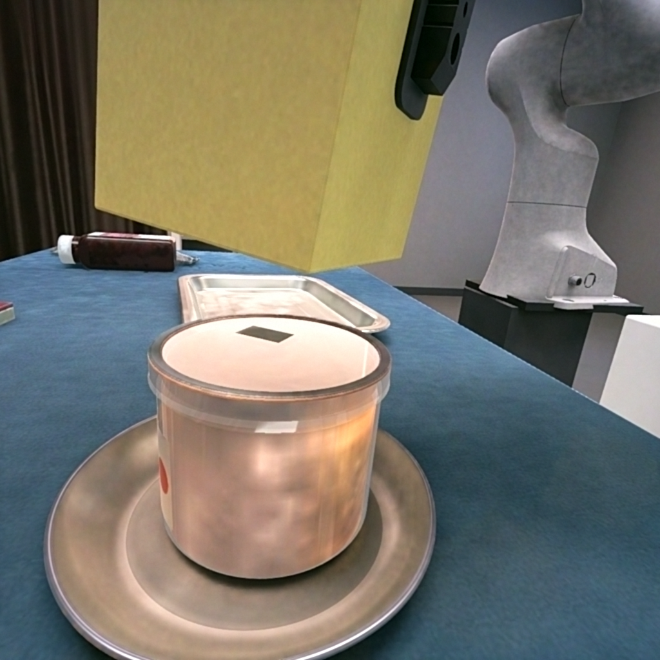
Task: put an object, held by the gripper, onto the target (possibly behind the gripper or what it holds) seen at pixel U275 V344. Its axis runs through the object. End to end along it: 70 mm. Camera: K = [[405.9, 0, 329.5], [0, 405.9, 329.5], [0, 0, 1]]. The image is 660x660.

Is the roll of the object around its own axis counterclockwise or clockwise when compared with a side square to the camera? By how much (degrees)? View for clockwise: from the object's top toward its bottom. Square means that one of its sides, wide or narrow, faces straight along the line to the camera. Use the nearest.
Clockwise, 34 degrees
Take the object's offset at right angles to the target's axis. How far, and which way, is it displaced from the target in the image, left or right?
3.5 mm left
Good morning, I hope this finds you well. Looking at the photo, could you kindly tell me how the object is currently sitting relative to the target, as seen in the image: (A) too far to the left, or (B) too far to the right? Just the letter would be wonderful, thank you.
A
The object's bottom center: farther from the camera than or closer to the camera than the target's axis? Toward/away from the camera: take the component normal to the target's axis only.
Closer
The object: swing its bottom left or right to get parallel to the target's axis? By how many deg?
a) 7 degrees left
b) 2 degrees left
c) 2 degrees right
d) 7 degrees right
d
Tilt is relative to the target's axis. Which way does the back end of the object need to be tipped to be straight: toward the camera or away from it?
The back end needs to be tipped away from the camera.
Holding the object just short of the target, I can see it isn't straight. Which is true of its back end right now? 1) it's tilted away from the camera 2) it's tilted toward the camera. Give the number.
2
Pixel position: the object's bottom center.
(268, 237)
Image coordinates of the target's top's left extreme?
(151, 340)
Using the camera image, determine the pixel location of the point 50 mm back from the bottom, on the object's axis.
(296, 59)
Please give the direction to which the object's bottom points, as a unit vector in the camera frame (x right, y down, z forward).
[-0.20, 0.93, 0.32]
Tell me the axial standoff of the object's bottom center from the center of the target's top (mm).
37.3 mm
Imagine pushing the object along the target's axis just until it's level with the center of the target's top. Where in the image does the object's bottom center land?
(264, 347)
